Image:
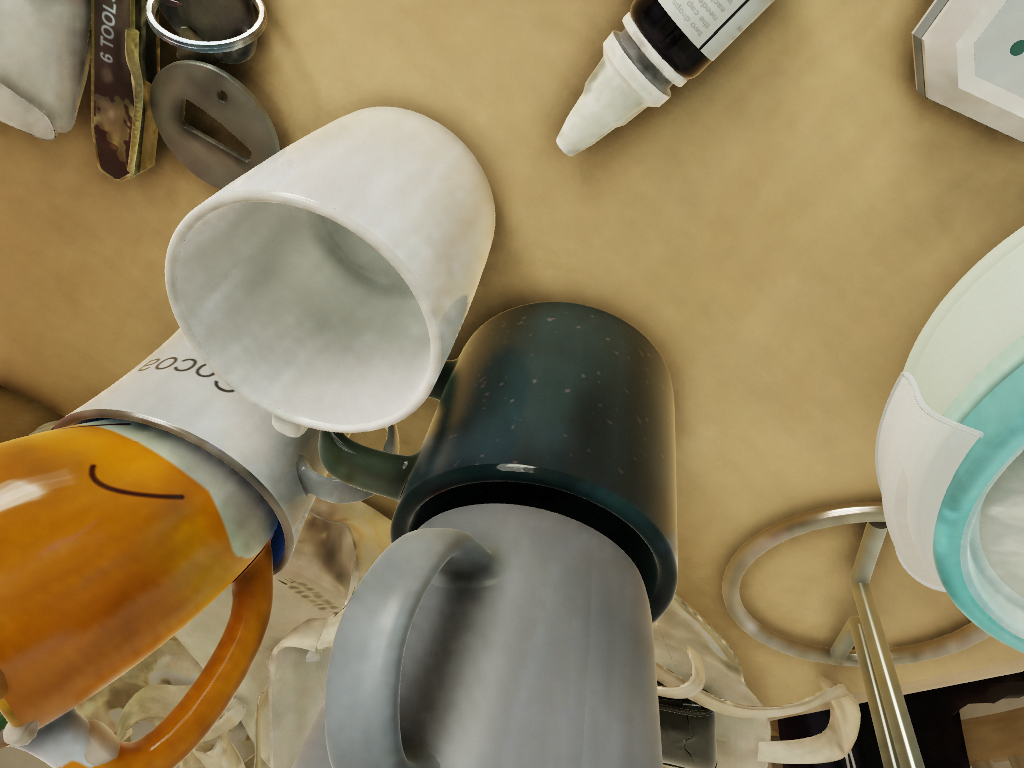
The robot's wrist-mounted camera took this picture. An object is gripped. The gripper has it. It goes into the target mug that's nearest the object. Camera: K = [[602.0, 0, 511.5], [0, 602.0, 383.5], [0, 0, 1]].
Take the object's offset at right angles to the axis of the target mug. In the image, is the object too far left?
Yes
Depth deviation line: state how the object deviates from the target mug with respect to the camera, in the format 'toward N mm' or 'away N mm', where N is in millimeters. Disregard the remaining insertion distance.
toward 5 mm
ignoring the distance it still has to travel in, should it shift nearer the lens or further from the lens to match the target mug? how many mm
further from the lens, 5 mm
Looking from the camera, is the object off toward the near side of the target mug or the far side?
Near side
